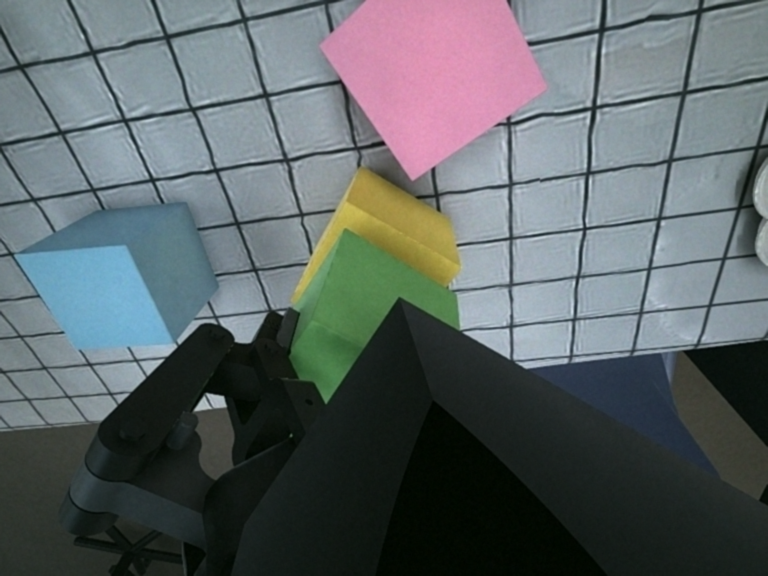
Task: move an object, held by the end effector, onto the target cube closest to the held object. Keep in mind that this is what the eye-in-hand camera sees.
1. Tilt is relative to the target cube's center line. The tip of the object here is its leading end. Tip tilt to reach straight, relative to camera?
4° away from the camera.
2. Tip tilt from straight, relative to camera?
4° toward the camera.
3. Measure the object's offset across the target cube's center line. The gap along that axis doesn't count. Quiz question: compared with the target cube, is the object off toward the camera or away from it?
Away from it
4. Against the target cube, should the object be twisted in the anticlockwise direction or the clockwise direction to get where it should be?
anticlockwise
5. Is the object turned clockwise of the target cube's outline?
Yes.
